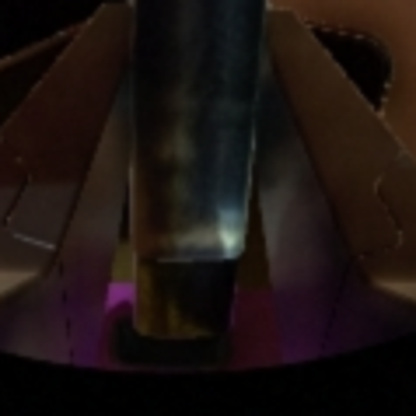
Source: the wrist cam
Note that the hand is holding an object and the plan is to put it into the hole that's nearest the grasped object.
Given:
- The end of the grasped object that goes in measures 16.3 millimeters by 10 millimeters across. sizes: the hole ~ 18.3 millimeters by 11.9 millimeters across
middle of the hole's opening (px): [170, 341]
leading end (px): [182, 322]
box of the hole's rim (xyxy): [115, 316, 225, 367]
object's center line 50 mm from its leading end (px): [196, 35]
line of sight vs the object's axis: 50°
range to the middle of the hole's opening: 14.8 cm
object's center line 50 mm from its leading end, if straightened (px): [193, 38]
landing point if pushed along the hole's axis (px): [182, 332]
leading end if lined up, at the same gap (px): [171, 330]
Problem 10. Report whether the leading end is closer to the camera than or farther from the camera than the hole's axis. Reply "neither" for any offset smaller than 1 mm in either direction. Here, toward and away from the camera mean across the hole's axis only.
farther
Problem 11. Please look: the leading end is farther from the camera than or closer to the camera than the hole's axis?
farther
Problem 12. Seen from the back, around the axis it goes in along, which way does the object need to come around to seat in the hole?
Clockwise
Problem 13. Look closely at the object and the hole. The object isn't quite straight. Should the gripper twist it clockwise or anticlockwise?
clockwise
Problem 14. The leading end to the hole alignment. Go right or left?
left
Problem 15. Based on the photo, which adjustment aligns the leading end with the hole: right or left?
left
